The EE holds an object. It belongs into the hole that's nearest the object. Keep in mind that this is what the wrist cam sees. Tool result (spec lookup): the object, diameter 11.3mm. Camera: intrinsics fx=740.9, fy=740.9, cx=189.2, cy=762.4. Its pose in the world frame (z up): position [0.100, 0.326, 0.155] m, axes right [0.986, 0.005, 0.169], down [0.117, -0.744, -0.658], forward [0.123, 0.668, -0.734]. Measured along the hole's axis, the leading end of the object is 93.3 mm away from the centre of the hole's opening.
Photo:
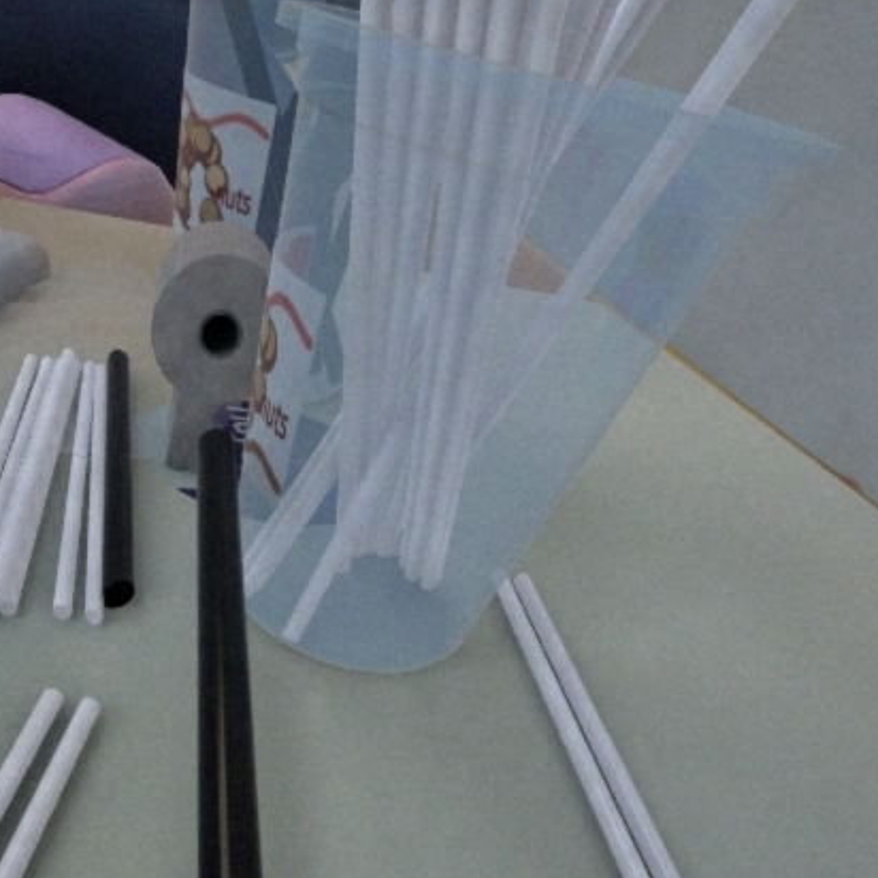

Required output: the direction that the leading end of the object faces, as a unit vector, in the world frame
[-0.01, 1.00, 0.04]

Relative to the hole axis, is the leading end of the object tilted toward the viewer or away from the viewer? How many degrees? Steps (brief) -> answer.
If it were straight, the object would be seen about 25° from end-on
It's seen about 27° from end-on
Its back end leans 27 - 25 = 2° away from the viewer, so its leading end points toward the viewer
Final answer: toward, 2°

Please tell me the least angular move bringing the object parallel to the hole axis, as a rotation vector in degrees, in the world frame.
[-2, 0, 0]

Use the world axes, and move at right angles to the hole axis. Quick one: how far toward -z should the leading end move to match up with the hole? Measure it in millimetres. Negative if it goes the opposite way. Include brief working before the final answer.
Move to the right ≈ 3.4 mm, along [0.97, 0.00, 0.25]
Move away from the viewer ≈ 0.2 mm, along [0.25, 0.00, -0.97]
z: 3.4 × 0.25 + 0.2 × -0.97 = 0.7 mm
Final answer: -0.7
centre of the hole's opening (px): (220, 335)
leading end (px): (215, 446)
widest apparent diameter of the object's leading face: 38 px
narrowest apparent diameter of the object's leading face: 36 px
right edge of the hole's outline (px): (238, 333)
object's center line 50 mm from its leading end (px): (219, 544)
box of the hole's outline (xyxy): [201, 314, 238, 354]
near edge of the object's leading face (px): (214, 428)
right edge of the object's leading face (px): (234, 445)
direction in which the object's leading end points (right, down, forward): [0.01, -0.77, 0.64]
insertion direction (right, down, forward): [0.01, -0.74, 0.67]
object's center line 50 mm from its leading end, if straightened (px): (219, 537)
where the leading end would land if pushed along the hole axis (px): (211, 335)
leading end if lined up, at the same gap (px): (227, 446)
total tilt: 2°
